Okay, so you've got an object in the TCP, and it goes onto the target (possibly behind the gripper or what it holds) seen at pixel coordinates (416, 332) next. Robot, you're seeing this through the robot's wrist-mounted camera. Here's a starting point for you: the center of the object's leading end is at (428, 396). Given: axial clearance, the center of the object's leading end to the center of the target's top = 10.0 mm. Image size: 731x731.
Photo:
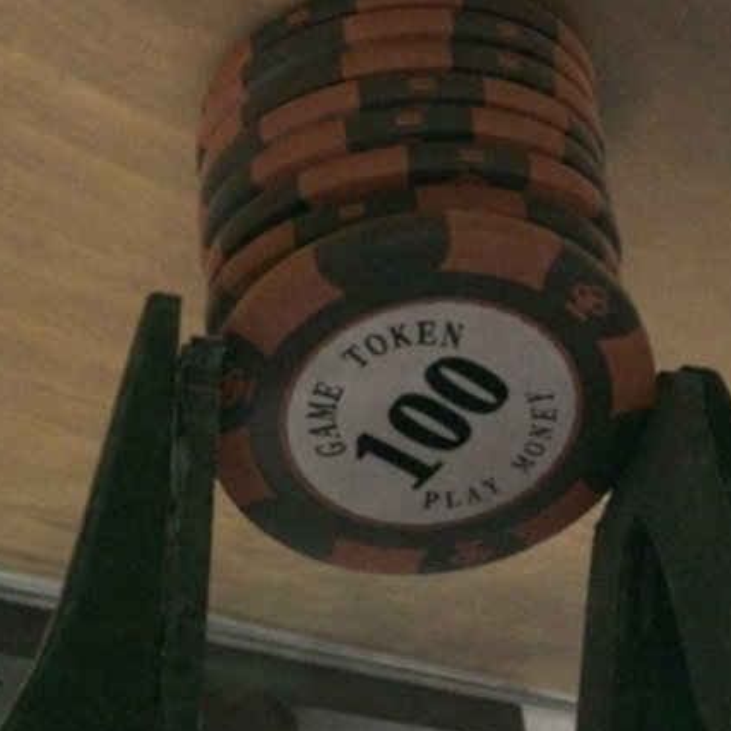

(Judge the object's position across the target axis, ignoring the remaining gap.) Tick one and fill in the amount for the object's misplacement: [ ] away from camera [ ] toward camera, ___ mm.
Toward camera, 6.4 mm

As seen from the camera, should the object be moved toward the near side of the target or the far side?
far
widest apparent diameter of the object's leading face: 451 px
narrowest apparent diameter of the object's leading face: 344 px
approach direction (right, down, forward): [-0.13, -0.89, 0.43]
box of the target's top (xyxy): [205, 215, 623, 424]
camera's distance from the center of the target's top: 14.6 cm
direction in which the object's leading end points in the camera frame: [-0.13, -0.65, 0.75]

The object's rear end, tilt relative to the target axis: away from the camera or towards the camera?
towards

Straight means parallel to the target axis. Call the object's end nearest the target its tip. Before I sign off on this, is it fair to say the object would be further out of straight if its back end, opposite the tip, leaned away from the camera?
No

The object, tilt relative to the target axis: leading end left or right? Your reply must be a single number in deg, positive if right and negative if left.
-1.8

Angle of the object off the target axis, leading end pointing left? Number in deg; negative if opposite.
1.8
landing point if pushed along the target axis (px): (415, 298)
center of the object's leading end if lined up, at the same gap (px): (429, 427)
